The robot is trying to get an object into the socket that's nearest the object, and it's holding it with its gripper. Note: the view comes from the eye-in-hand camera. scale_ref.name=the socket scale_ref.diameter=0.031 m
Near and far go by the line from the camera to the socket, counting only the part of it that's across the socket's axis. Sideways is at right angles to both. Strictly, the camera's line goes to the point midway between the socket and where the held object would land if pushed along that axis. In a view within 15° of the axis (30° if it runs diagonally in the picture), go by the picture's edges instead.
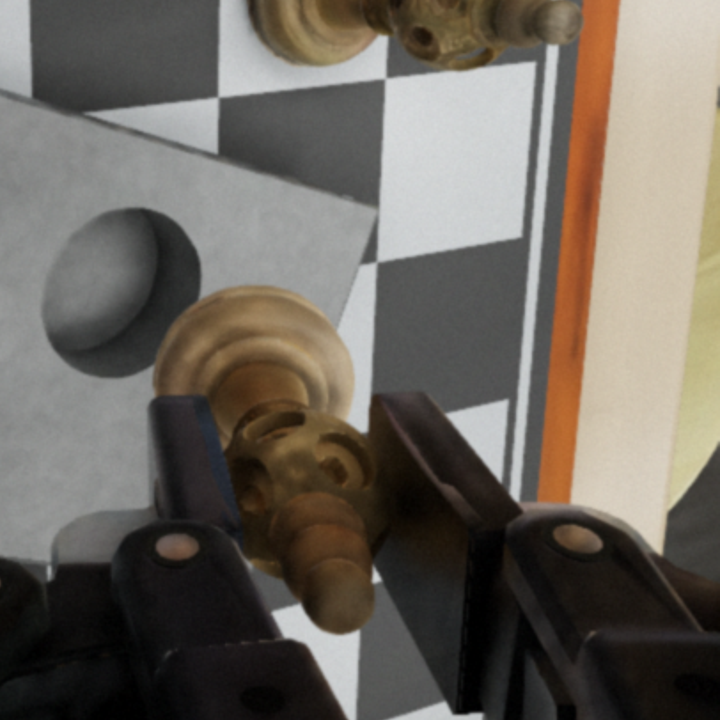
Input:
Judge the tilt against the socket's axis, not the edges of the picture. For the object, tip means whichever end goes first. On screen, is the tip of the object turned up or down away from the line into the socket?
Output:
up
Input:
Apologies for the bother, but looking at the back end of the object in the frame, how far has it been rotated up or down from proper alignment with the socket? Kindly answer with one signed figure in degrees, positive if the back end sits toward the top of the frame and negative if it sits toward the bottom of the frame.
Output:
-14°
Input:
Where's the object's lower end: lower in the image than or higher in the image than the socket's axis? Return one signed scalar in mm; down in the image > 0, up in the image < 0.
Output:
0.4
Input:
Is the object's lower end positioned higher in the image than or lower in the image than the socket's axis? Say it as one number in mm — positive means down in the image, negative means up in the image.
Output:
0.4
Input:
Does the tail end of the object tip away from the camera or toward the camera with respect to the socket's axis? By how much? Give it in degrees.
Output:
20 deg toward
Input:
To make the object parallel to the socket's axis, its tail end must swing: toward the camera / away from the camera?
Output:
Away
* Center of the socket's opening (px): (123, 293)
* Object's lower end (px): (247, 371)
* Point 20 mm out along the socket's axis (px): (179, 327)
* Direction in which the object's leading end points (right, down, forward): [0.02, -0.32, 0.95]
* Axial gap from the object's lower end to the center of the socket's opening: 40.7 mm
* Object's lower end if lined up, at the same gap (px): (248, 368)
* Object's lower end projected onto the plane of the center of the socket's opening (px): (122, 296)
